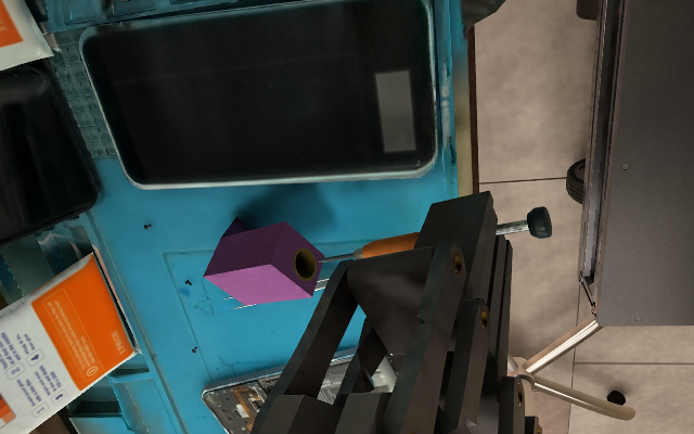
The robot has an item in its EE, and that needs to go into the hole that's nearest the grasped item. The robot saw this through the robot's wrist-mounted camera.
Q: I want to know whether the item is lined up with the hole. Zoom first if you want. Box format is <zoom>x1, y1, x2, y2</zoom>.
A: <zoom>260, 200, 390, 330</zoom>
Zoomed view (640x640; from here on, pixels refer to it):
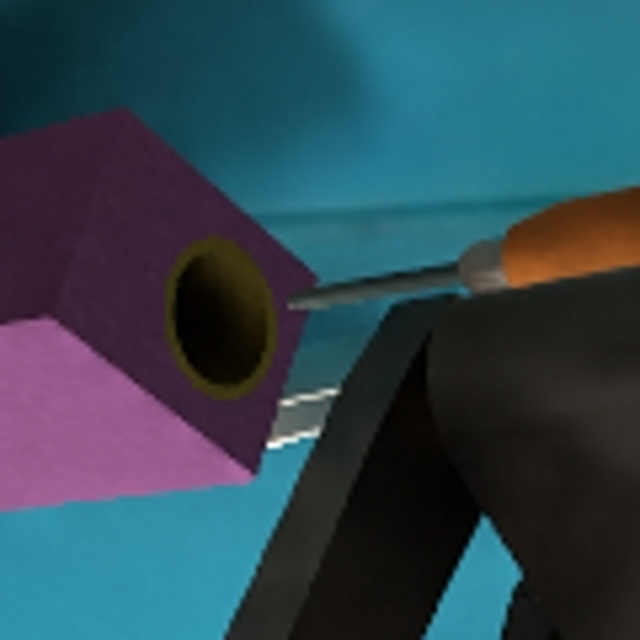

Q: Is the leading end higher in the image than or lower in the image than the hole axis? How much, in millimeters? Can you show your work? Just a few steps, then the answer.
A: Leading end at [286, 302], hole at [221, 318]
Gap along the axis ≈ 8.3 mm
Pushed straight in, it lands at [220, 314]
Its miss has a component of 4.2 px toward the top of the picture
Scale that way ≈ 10.73 px/mm
Offset = 4.2 / 10.73 = 0.4 mm
=> Higher, 0.4 mm

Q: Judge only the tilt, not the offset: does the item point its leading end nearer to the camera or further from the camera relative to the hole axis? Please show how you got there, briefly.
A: If it were straight, the item would be seen about 49° from end-on
It's seen about 54° from end-on
Its rear end leans 54 - 49 = 5° further from the camera, so its leading end points nearer to the camera
=> Nearer

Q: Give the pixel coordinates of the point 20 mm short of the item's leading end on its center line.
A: [469, 270]

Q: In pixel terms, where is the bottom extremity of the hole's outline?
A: [232, 386]

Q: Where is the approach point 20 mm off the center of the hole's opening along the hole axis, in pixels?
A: [386, 289]

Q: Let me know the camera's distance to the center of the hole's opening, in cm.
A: 23.0 cm
